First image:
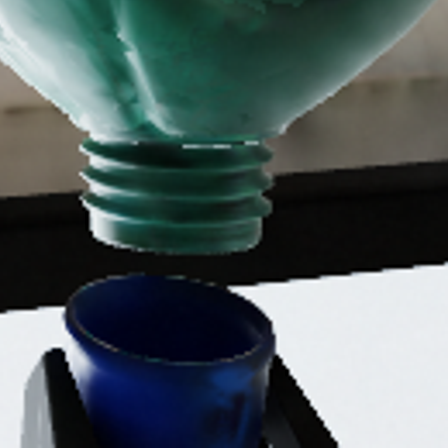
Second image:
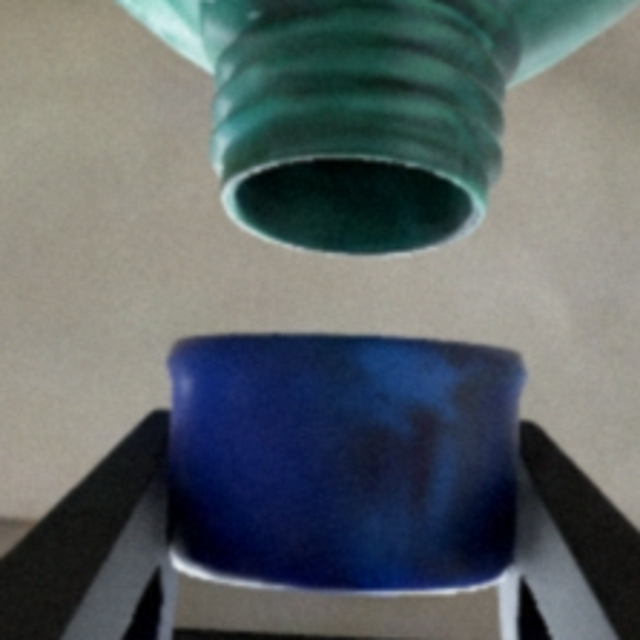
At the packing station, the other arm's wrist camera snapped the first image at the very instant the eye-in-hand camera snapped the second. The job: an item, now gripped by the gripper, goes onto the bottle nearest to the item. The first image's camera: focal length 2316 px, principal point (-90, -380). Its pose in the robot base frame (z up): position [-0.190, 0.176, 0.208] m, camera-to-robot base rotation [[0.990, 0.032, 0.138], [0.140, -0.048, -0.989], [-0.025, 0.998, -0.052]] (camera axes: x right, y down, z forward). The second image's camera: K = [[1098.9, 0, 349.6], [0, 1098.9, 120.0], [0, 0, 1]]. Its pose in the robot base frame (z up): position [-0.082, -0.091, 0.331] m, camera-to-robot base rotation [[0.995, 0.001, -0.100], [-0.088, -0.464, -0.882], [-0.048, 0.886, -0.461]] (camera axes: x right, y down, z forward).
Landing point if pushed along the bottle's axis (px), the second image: (354, 219)
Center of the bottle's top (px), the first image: (175, 235)
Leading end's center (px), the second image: (347, 350)
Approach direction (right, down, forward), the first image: [0.03, -1.00, 0.05]
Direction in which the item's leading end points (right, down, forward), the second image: [0.04, -0.96, 0.28]
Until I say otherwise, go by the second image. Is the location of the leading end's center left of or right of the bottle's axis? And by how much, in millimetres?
Right, 0.1 mm
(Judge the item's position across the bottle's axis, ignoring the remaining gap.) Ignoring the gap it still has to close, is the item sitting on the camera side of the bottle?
No
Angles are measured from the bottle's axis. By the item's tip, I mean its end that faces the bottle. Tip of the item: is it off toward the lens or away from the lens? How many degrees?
Toward the lens, 11°
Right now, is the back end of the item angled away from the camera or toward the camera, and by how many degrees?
Away from the camera, 11 degrees
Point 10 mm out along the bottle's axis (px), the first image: (174, 298)
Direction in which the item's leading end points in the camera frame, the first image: [0.06, -0.99, -0.14]
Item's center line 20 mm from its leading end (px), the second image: (339, 569)
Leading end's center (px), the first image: (169, 318)
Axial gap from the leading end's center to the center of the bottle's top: 13.8 mm
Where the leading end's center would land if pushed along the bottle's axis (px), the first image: (171, 232)
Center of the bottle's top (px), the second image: (353, 210)
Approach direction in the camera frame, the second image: [0.05, -0.89, 0.46]
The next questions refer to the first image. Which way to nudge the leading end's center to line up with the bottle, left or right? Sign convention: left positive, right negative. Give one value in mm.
-0.8
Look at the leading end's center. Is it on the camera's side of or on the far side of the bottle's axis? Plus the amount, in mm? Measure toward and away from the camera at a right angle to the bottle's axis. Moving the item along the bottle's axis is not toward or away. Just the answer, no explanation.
Far side, 2.3 mm
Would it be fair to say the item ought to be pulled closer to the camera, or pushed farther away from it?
pulled
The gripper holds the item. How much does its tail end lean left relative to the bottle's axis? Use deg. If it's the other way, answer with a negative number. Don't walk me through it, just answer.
3
